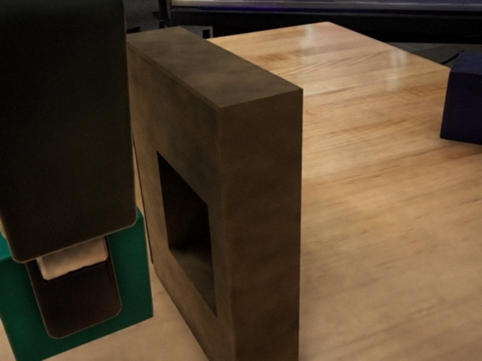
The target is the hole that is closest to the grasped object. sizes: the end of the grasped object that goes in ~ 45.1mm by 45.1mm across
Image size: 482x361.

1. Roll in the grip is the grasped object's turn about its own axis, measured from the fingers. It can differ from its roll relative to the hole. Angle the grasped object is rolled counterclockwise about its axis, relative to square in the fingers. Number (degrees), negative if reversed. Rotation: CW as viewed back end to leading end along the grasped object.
-9.6
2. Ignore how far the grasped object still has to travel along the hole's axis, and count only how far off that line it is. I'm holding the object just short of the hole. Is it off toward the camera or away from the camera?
It's off toward the camera.
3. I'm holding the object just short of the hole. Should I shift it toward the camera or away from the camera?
I should shift it away from the camera.
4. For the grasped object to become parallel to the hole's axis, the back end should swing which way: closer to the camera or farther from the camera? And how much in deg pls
Farther, 0.8 degrees
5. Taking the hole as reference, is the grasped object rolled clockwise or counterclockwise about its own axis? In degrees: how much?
Clockwise, 7.9 degrees
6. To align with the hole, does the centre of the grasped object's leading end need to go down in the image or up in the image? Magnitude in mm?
Down, 6.9 mm
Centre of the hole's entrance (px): (185, 230)
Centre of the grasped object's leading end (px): (126, 228)
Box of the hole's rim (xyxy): [155, 148, 217, 319]
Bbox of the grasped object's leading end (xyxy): [99, 142, 154, 318]
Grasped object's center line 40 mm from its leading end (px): (3, 266)
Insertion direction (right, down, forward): [0.88, -0.26, 0.39]
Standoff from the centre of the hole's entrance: 20.9 mm
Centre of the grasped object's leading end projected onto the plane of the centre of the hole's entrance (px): (182, 211)
